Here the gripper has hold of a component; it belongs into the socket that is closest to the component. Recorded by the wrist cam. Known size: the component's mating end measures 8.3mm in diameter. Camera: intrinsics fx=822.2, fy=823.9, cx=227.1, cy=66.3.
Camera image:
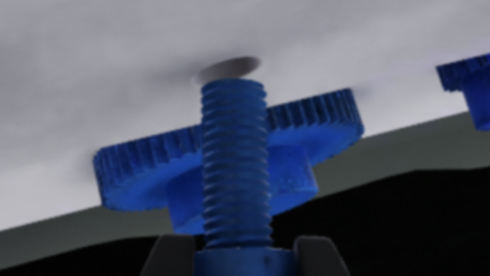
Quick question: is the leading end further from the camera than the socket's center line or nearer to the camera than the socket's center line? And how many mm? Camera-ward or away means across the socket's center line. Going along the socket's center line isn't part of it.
nearer, 6.4 mm
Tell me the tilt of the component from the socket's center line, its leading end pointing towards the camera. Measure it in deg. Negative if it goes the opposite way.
-2
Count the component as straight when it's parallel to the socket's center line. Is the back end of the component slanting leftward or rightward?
It slants leftward.
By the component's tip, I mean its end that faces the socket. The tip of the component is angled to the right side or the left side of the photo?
It is angled to the right side.
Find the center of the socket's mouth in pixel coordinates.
(226, 72)
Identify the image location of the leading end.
(233, 88)
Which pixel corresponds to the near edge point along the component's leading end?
(230, 78)
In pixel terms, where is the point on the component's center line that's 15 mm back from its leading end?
(237, 210)
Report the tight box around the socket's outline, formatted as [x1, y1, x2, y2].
[193, 58, 259, 86]
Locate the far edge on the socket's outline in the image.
(229, 82)
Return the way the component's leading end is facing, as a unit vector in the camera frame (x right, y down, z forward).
[-0.03, -0.94, 0.33]
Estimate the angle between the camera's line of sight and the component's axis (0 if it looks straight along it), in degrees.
72 degrees
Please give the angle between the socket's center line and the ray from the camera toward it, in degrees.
72 degrees
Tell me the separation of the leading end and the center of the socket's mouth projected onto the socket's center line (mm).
4.2 mm
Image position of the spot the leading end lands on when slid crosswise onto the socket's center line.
(235, 102)
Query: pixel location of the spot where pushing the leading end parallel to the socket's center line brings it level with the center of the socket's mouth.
(224, 57)
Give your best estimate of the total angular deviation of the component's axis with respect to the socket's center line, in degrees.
14 degrees
